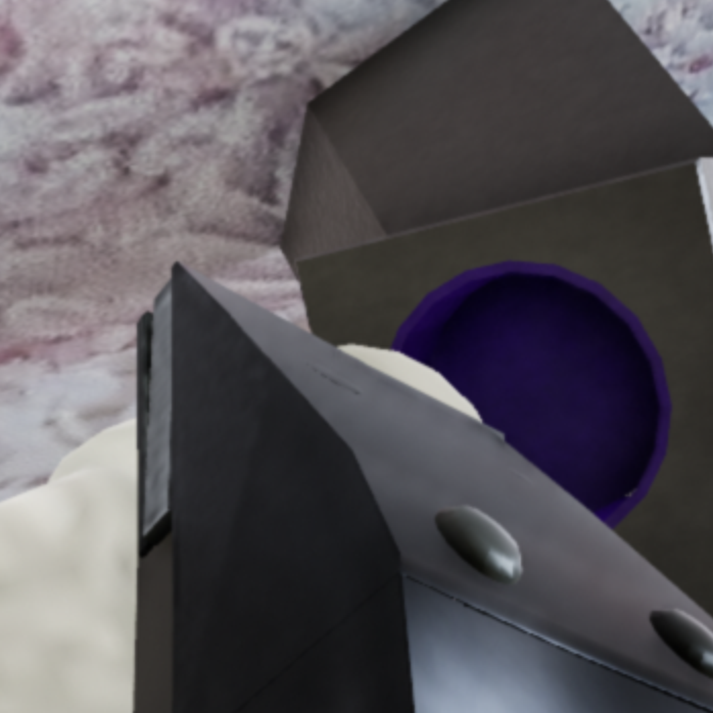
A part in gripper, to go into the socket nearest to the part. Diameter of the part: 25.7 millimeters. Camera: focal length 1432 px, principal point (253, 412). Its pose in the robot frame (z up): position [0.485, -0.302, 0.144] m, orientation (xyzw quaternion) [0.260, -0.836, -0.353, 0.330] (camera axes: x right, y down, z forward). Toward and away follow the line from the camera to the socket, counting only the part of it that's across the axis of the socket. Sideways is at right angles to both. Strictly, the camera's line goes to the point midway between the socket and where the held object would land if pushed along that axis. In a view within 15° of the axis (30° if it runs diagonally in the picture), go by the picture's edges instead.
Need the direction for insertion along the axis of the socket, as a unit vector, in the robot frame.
[-0.90, 0.00, -0.43]

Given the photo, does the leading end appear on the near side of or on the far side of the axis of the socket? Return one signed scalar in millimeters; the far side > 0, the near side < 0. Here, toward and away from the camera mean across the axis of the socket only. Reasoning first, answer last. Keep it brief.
Leading end at (378, 488), socket at (518, 409)
Gap along the axis ≈ 34.8 mm
Pushed straight in, it lands at (490, 425)
Its miss has a component of 32.4 px to the far side
Scale that way ≈ 9.01 px/mm
Offset = 32.4 / 9.01 = 3.6 mm
Answer: 3.6

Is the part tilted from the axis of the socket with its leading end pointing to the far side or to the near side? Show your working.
If it were straight, the part would be seen about 23° from end-on
It's seen about 34° from end-on
Its tail end leans 34 - 23 = 11° to the far side, so its leading end points to the near side
Answer: Near side

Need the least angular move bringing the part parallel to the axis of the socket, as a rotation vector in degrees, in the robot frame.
[5, -2, -10]

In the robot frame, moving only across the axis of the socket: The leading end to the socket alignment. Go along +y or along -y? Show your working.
Move toward the bottom of the picture ≈ 0.0 mm, along [-0.43, 0.17, 0.89]
Move to the far side ≈ -3.6 mm, along [0.07, 0.99, -0.15]
y: 0.0 × 0.17 + -3.6 × 0.99 = -3.6 mm
Answer: -y
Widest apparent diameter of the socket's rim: 276 px
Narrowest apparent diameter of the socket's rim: 263 px
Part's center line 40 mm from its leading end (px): (69, 661)
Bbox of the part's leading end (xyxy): [255, 344, 515, 629]
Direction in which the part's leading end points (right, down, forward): [0.56, -0.23, 0.79]
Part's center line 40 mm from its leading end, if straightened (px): (151, 617)
